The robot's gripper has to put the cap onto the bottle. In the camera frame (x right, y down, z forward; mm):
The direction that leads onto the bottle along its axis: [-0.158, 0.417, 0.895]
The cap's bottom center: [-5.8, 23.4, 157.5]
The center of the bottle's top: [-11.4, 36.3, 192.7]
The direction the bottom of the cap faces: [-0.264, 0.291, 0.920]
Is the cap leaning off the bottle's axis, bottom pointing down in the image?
No

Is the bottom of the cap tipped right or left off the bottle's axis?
Left

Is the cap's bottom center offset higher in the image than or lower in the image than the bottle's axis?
Lower

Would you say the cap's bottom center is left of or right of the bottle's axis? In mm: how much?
Left, 0.4 mm
